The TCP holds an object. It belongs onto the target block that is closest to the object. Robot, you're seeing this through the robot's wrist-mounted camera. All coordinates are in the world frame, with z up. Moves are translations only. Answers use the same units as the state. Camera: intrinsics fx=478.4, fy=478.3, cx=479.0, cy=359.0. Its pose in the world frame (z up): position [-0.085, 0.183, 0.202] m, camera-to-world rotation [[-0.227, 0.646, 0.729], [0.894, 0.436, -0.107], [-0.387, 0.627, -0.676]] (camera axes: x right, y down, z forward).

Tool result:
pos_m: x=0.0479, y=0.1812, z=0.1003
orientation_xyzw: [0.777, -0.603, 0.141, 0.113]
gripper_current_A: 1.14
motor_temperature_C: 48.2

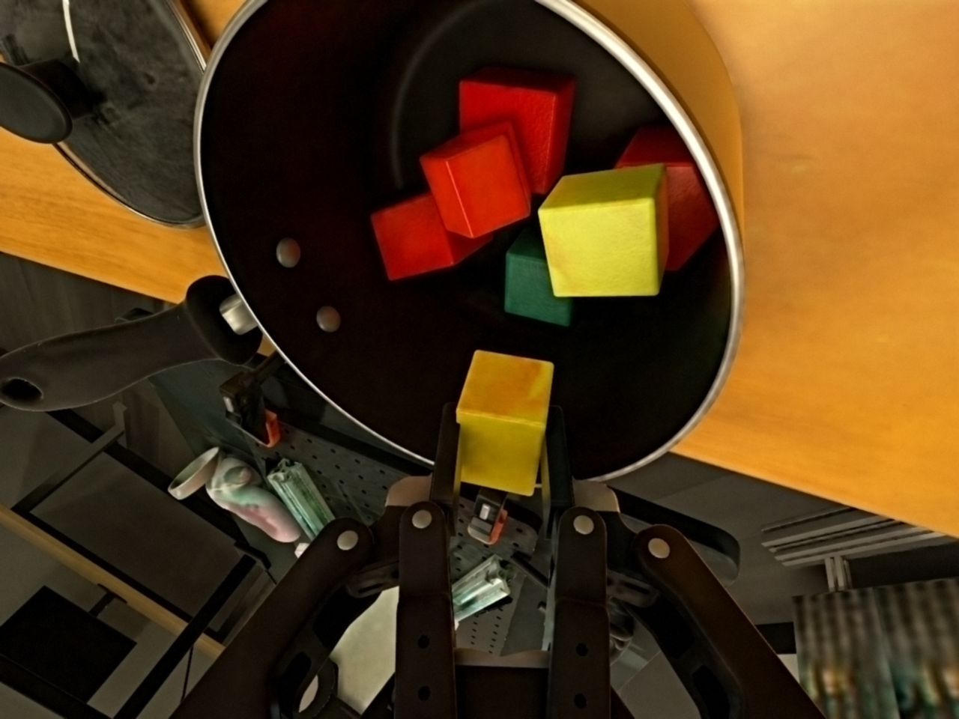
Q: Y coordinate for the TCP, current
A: 0.1812
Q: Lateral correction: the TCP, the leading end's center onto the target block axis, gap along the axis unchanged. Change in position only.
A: x=-0.0093, y=-0.0093, z=0.0000
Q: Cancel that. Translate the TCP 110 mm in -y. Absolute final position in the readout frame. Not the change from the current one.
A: x=0.0479, y=0.0712, z=0.1003
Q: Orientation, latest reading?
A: [0.777, -0.603, 0.141, 0.113]
